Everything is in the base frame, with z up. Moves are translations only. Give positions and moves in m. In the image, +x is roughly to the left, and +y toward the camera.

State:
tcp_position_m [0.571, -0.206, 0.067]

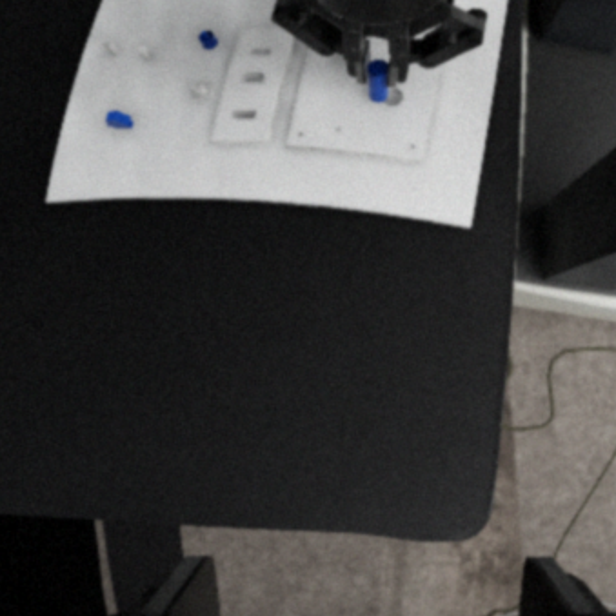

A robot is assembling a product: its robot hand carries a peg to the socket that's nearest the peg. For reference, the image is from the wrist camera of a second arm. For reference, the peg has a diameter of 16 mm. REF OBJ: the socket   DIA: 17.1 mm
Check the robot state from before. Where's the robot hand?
[0.571, -0.206, 0.067]
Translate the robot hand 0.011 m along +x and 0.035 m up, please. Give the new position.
[0.582, -0.206, 0.102]
